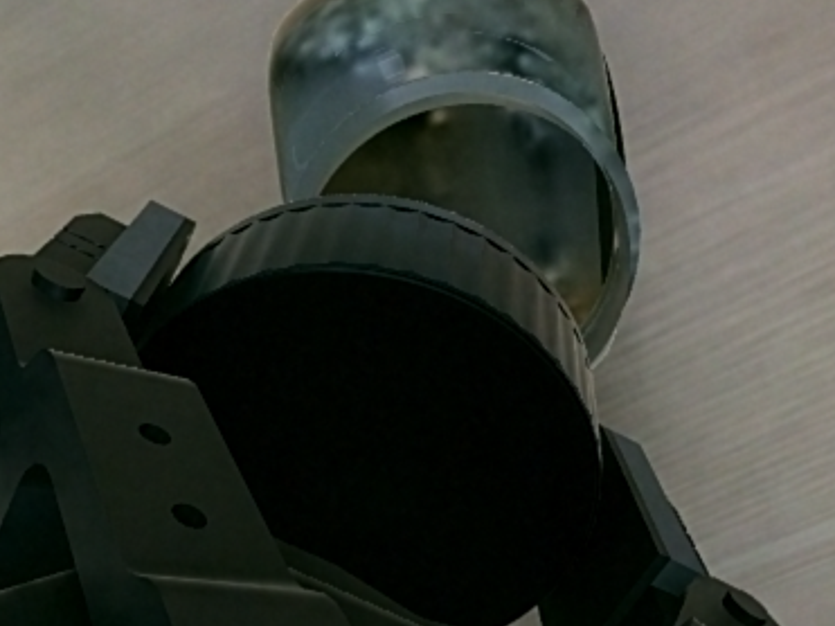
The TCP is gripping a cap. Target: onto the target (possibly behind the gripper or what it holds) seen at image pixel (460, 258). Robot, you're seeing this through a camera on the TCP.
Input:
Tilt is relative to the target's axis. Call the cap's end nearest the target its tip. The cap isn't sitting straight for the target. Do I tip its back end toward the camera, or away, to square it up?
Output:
Toward
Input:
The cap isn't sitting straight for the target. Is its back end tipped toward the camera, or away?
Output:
Away
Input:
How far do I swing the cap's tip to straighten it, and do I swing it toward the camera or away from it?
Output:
5.8°, away from the camera
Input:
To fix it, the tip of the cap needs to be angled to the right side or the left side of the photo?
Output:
It needs to be angled to the left side.
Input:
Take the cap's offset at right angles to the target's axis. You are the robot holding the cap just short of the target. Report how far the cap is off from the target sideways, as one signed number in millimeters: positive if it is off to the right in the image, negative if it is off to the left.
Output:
-18.5 mm
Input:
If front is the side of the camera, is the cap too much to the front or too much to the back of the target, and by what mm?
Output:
Too much to the back, 5.3 mm.
